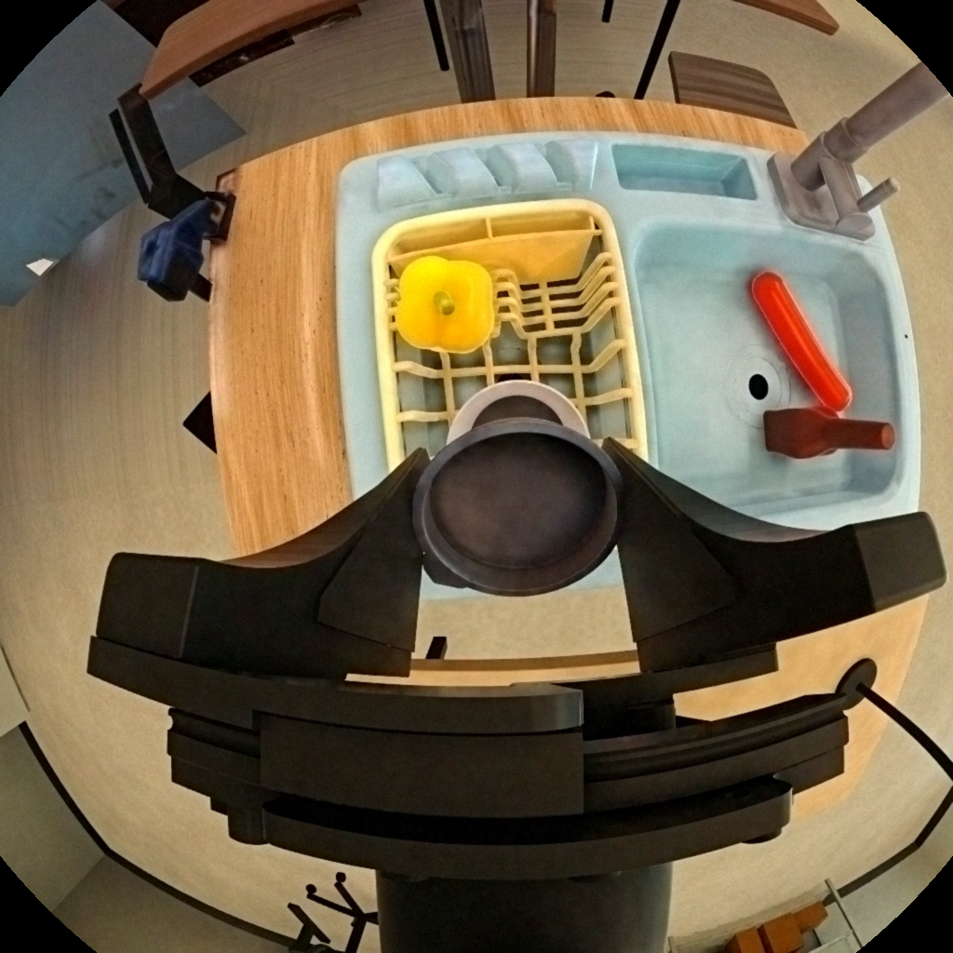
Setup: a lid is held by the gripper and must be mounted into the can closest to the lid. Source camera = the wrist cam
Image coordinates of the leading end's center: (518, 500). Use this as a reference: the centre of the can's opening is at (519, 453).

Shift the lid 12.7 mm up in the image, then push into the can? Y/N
No. Swing the lid's back end 2° left and 24° up in the image, pivoting on its leading end. Then make that move, and guide it straight in.
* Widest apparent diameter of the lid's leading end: 179 px
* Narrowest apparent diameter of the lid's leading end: 149 px
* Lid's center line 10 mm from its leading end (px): (520, 519)
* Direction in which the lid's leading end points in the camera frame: [0.04, -0.51, 0.86]
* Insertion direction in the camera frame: [0.09, -0.12, 0.99]
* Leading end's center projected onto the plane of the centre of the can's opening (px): (517, 483)
